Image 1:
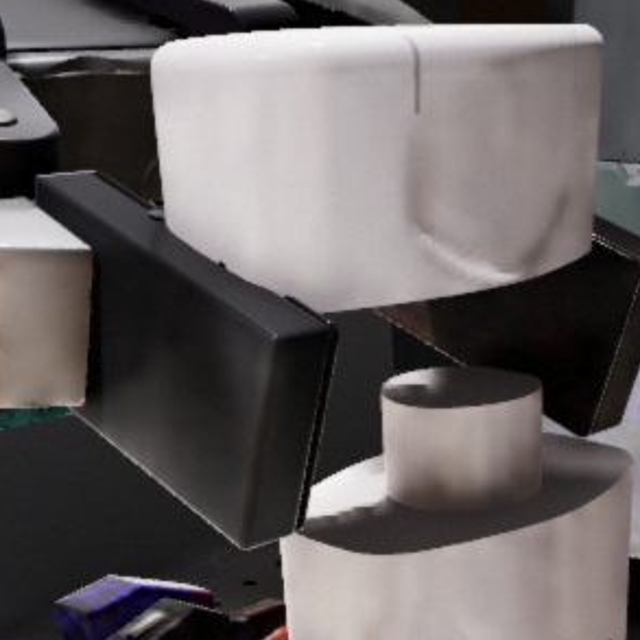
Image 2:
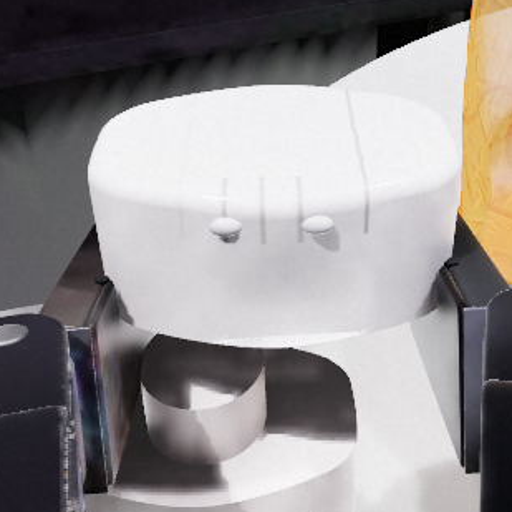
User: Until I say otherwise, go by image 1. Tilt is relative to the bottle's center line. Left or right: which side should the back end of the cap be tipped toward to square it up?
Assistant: Left

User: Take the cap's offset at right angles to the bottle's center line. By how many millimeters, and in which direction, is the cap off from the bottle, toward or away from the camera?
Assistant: 9.6 mm toward the camera

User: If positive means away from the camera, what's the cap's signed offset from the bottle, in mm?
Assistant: -9.6 mm

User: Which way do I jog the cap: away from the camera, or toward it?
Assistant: away

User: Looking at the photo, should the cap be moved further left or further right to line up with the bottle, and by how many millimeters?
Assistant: Further right, 6.9 mm

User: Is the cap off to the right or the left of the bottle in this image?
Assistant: The left

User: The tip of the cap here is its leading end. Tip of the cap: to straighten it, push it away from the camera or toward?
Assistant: Toward

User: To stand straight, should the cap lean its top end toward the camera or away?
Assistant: away

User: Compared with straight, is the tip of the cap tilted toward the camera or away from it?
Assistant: The tip is tilted 2° away from the camera.
